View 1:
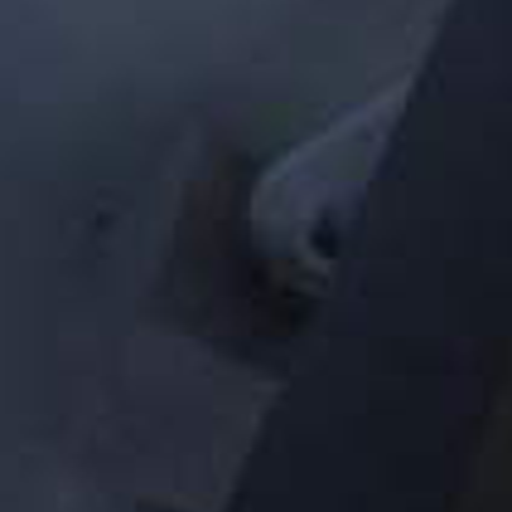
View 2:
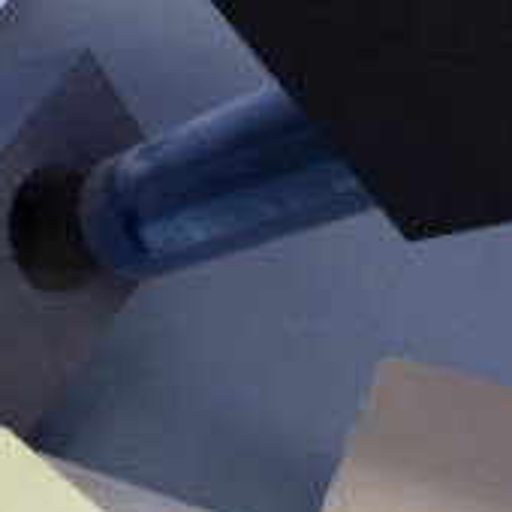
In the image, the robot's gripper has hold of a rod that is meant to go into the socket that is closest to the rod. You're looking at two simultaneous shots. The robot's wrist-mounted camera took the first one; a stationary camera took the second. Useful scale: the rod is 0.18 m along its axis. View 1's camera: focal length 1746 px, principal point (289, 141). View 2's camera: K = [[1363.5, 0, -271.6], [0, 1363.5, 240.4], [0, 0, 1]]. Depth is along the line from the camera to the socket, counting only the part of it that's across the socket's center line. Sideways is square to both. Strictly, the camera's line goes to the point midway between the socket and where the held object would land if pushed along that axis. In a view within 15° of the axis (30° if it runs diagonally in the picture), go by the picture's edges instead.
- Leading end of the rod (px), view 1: (311, 225)
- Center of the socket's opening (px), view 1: (332, 303)
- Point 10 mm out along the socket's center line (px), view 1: (389, 254)
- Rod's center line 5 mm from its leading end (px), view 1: (338, 211)
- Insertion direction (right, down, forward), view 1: [-0.53, 0.52, 0.67]
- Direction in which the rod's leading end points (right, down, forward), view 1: [-0.50, 0.31, 0.81]
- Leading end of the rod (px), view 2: (133, 218)
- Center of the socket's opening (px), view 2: (58, 230)
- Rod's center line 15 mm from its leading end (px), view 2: (221, 184)
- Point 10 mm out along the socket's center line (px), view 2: (127, 224)
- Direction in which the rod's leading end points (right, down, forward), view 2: [-0.32, 0.21, 0.92]
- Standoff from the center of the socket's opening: 4.3 mm
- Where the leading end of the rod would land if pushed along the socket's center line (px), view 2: (104, 221)
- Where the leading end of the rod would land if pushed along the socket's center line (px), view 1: (288, 246)

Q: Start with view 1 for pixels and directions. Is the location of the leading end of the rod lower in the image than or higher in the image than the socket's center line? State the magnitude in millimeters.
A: 7.0 mm higher

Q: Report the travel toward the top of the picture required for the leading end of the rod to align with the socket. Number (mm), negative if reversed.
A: -7.0

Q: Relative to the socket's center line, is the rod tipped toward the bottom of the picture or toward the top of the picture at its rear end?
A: Down

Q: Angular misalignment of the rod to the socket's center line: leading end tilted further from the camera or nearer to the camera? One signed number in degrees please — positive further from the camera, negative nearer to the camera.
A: 12

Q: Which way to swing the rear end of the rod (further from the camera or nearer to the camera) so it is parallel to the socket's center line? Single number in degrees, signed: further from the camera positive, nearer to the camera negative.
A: 12

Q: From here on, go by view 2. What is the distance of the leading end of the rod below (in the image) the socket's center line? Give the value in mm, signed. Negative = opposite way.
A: -0.6

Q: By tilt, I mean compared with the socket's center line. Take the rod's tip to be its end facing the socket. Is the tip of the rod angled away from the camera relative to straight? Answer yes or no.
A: yes

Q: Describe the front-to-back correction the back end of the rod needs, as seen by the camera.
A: Leaning away from the camera
